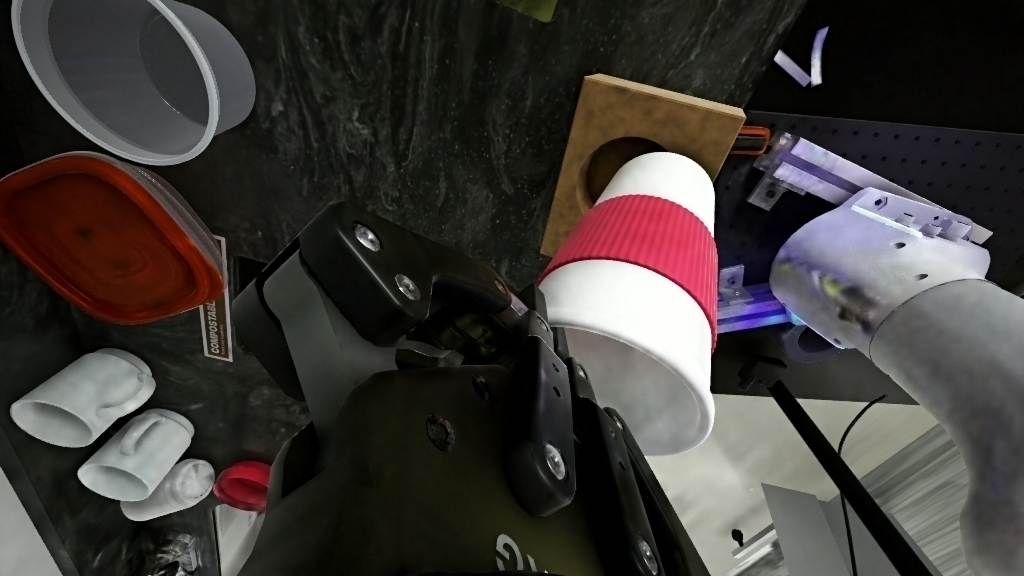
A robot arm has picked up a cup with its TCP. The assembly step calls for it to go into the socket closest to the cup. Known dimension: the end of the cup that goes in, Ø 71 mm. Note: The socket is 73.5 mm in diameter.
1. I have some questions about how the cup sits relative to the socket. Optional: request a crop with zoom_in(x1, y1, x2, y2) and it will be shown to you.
zoom_in(420, 40, 860, 480)
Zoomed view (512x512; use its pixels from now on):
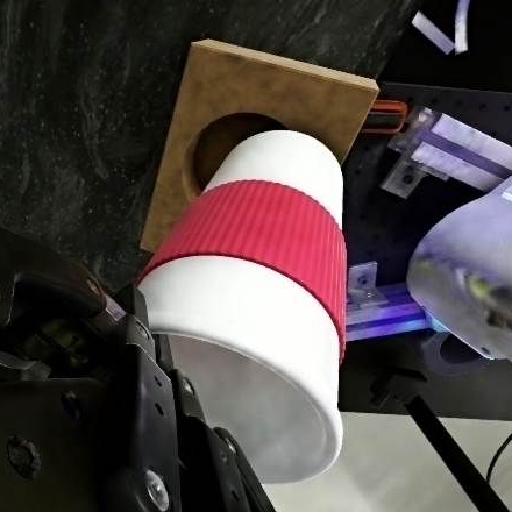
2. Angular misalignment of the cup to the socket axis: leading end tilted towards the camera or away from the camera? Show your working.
Leading end at (277, 184)
50 mm back along its center line: (260, 235)
If it were straight, that would be at (266, 215)
The difference has a component of 21.8 px away from the camera
At about 1.91 px/mm, that's 21.8 / 1.91 = 11.4 mm
Its back end leans asin(11.4 / 50) = 13° that way, so its leading end points towards the camera
Answer: towards
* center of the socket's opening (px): (240, 176)
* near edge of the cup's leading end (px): (306, 133)
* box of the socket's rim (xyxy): [181, 112, 305, 231]
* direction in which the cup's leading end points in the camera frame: [0.42, -0.66, 0.63]
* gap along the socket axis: 7.7 mm
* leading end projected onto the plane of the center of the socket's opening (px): (279, 181)
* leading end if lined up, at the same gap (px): (238, 179)
